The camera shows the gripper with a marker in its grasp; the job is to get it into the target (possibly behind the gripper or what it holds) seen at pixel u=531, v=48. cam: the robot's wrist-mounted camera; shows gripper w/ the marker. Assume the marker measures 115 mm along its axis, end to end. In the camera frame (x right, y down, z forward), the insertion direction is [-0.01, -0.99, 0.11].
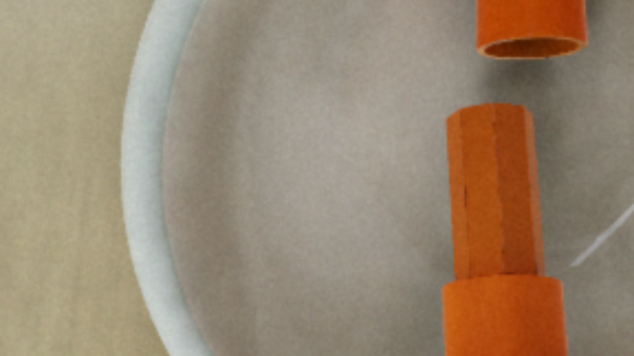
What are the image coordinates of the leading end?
(489,117)

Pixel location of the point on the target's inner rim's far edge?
(530,57)

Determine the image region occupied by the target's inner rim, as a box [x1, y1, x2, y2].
[484, 38, 579, 58]

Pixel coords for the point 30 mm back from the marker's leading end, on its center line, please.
(502,305)

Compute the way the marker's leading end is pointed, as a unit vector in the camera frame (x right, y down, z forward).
[-0.01, -0.96, 0.29]

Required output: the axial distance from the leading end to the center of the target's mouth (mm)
12 mm

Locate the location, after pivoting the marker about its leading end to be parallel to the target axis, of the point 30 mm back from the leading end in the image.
(494,308)

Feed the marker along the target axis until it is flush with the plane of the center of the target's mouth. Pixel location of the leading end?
(486,44)

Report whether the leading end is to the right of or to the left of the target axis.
left

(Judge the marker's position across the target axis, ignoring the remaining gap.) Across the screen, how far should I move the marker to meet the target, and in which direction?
7 mm to the right

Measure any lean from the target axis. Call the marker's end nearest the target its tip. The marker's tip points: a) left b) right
a

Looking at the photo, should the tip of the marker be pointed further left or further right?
It should be pointed further right.

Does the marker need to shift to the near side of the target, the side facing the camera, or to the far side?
far

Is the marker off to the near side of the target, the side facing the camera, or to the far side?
near

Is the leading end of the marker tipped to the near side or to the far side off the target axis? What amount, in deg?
far side, 10°

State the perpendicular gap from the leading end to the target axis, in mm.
8 mm
